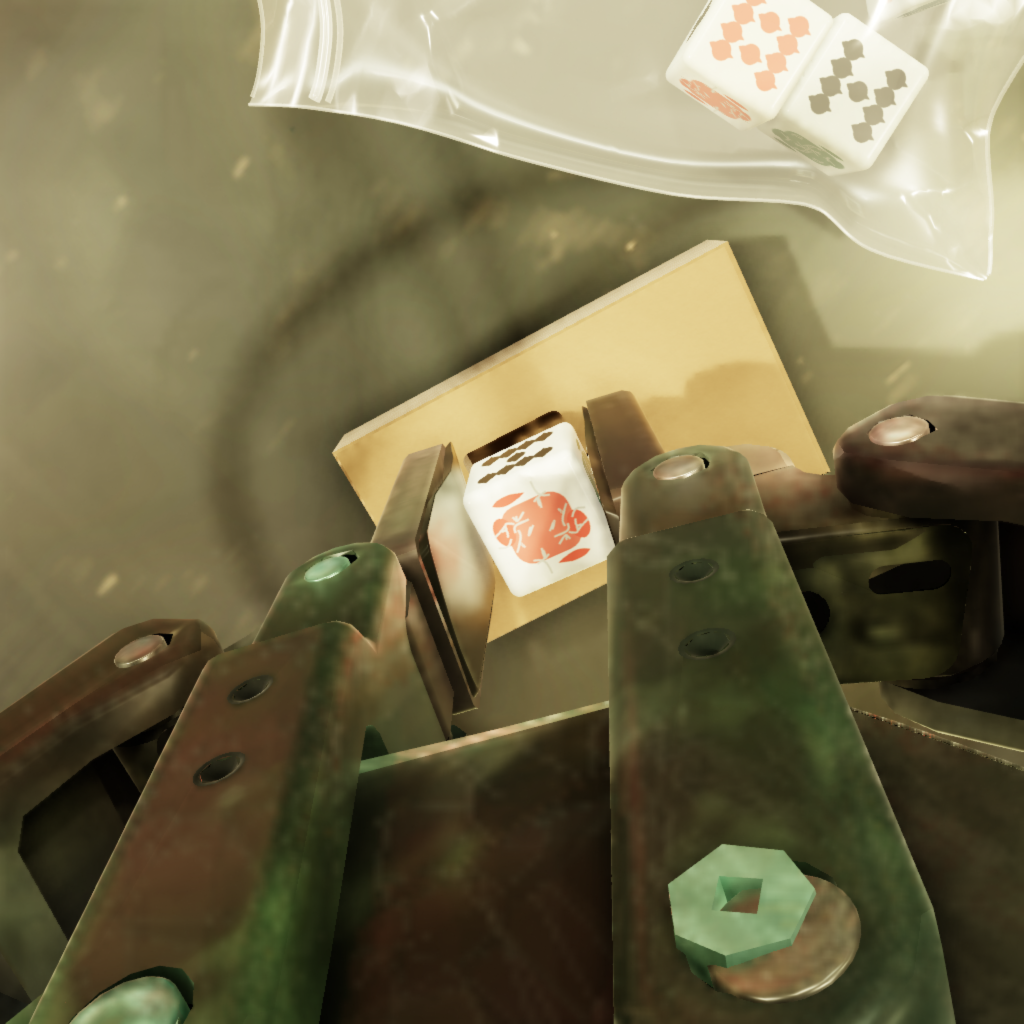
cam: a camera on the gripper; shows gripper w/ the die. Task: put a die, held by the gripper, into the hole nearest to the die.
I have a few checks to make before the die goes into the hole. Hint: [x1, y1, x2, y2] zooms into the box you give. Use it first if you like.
[320, 250, 640, 570]
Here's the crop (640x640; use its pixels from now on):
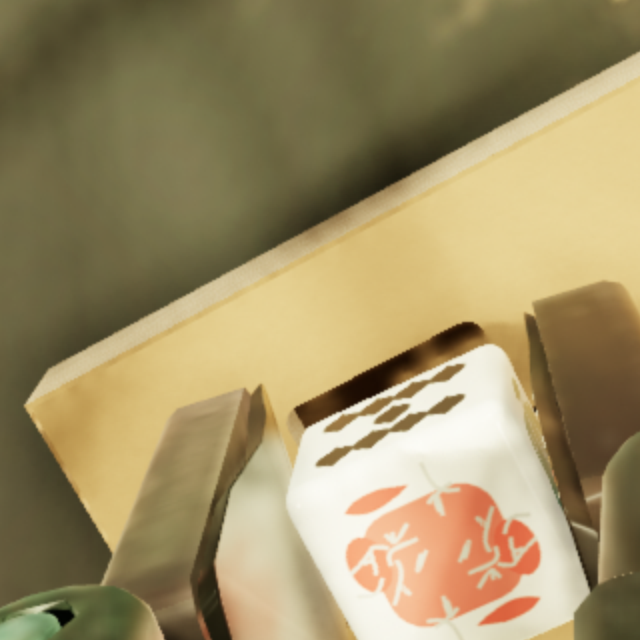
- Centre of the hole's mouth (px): (428, 459)
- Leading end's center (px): (445, 477)
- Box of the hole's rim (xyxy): [280, 313, 573, 599]
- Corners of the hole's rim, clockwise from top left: (280, 415), (474, 313), (573, 502), (383, 599)
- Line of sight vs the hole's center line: 15°
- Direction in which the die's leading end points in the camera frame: [0.02, -0.34, 0.94]
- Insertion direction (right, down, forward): [-0.03, -0.28, 0.96]

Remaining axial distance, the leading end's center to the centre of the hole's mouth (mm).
Hard to tell from nearly end-on: probably 2 to 19 mm. A side view would settle it.
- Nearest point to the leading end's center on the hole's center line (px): (438, 511)
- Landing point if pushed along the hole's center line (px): (435, 428)

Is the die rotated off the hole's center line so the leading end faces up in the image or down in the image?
Up

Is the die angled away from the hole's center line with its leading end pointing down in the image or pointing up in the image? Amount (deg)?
4° up

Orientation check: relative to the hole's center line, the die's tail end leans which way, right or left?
Left

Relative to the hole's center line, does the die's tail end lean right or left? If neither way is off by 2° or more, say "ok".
Left

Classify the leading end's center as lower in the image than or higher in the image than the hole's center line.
Higher

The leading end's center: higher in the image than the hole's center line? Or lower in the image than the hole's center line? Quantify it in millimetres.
2.5 mm higher

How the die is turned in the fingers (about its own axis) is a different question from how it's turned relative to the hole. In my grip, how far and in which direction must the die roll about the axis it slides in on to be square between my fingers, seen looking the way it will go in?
10° clockwise

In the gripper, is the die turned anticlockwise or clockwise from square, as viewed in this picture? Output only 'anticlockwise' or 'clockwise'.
anticlockwise
